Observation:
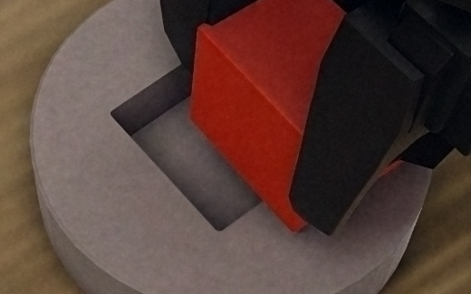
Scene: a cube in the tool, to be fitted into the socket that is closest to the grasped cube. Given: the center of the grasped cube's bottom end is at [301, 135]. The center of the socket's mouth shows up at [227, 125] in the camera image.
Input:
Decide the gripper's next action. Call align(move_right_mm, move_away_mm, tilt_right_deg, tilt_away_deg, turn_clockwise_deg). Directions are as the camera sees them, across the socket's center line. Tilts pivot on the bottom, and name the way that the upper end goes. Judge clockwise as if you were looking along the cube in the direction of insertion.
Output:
align(-13.3, 0.3, -1, -2, -2)
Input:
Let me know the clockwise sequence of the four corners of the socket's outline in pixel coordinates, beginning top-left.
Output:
[108, 112], [235, 28], [350, 137], [218, 233]
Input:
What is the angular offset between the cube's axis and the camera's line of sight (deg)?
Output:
33°
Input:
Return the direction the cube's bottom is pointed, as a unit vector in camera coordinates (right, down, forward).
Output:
[0.07, 0.58, 0.81]
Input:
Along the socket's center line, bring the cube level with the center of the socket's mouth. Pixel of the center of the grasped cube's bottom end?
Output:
[300, 137]
